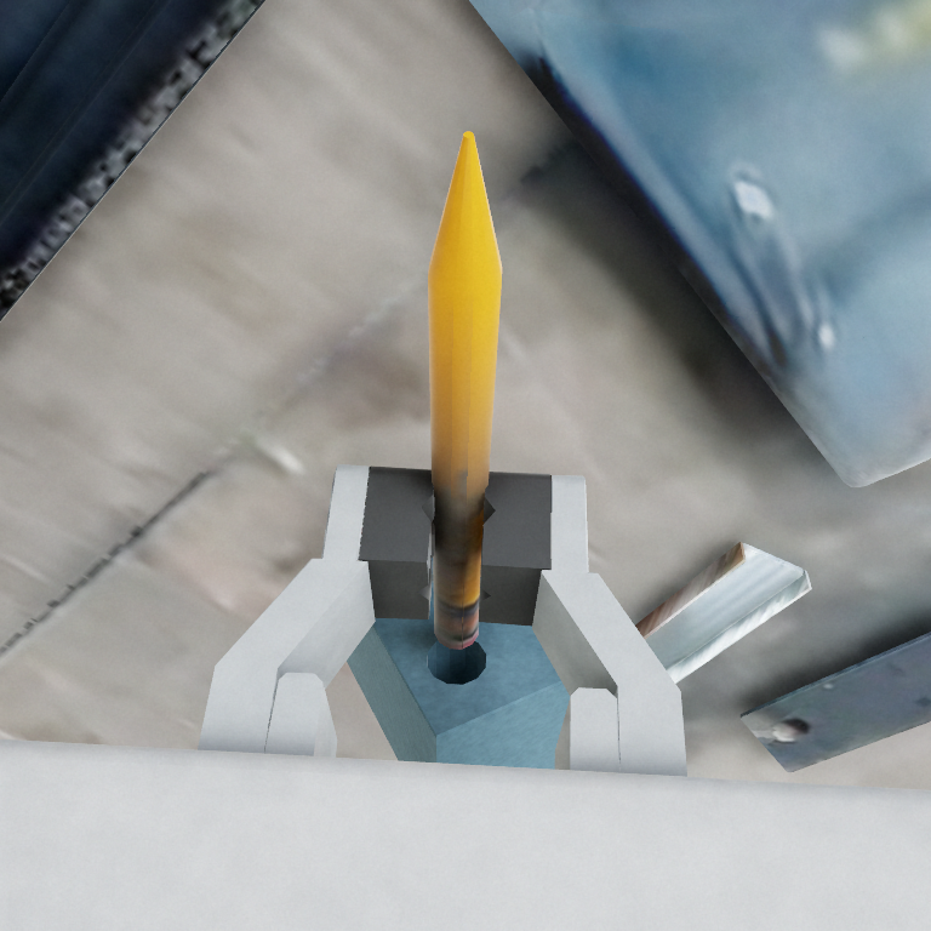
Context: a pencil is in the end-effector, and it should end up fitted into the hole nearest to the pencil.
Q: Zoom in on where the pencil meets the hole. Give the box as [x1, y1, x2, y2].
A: [300, 490, 580, 770]
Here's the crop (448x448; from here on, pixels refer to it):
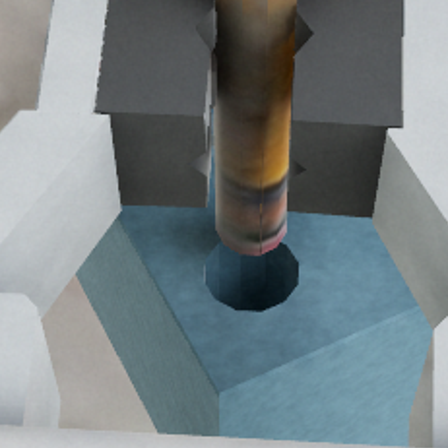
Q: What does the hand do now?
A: Tilt the pencil's rear end 13° further from the camera, pivoting on its leading end. Move the pencil 4 mm nearer to the camera. Then slide it straight in.
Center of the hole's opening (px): [251, 271]
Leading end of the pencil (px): [251, 230]
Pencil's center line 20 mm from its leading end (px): [253, 148]
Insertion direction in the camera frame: [-0.01, 0.74, 0.67]
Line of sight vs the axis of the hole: 37°
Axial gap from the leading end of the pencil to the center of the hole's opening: 3 mm
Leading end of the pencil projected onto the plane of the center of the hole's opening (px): [251, 246]
